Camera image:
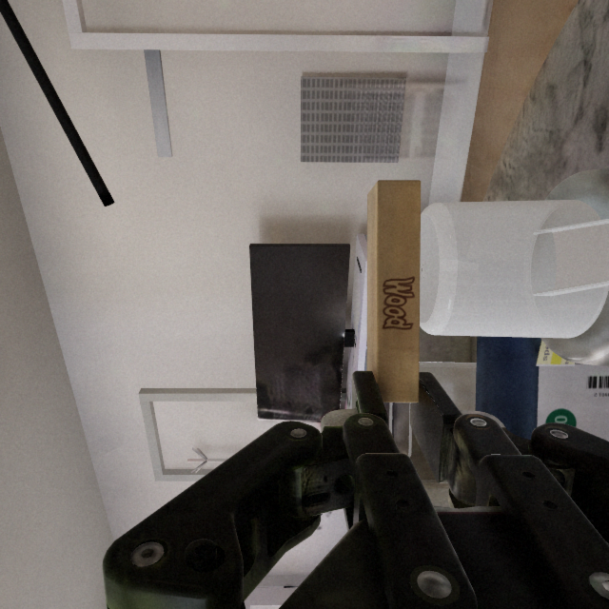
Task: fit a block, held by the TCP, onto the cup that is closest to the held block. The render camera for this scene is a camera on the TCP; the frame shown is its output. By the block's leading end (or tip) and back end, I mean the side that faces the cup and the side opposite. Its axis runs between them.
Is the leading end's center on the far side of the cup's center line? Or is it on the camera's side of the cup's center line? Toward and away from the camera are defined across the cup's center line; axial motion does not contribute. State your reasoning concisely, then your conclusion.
Leading end at (411, 291), cup at (422, 269)
Gap along the axis ≈ 1.4 mm
Pushed straight on, it lands at (415, 291)
Its miss has a component of 7.0 px away from the camera
Scale that way ≈ 0.76 px/mm
Offset = 7.0 / 0.76 = 9.2 mm
Final answer: far side

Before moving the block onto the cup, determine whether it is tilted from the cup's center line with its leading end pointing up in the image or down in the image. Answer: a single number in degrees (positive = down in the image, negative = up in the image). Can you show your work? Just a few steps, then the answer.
Leading end at (411, 291)
10 mm back along its center line: (383, 292)
If it were straight, that would be at (383, 291)
The difference has a component of 0.2 px down in the image
At about 2.78 px/mm, that's 0.2 / 2.78 = 0.1 mm
Its back end leans asin(0.1 / 10) = 1° that way, so its leading end points up in the image
Final answer: -1

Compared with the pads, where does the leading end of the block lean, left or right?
right

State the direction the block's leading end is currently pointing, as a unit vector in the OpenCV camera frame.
[1.00, -0.01, 0.00]

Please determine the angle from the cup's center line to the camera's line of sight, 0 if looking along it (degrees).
75 deg
